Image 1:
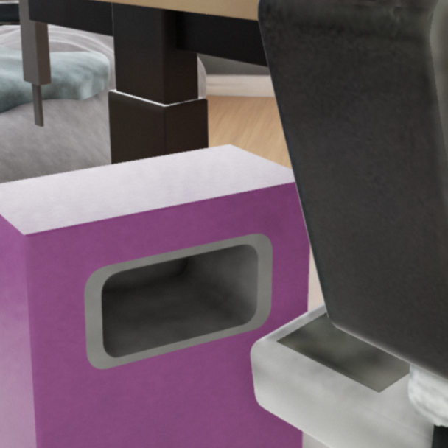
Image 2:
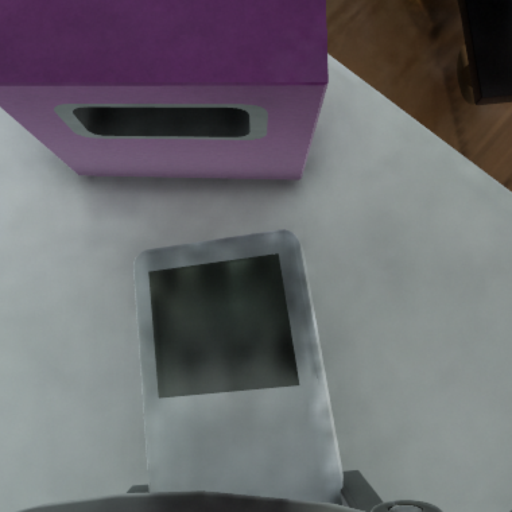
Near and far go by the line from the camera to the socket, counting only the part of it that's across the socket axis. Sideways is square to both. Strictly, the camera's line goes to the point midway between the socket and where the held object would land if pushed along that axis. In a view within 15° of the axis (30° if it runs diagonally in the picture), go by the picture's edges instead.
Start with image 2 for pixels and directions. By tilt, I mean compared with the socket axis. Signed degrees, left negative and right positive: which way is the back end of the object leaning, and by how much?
+9°
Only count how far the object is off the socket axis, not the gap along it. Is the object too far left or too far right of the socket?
right
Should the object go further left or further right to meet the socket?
left
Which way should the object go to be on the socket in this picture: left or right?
left
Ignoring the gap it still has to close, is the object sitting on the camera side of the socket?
Yes
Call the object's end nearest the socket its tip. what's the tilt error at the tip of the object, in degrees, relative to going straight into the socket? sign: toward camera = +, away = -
-2°
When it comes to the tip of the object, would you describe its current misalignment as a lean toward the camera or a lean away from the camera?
Away
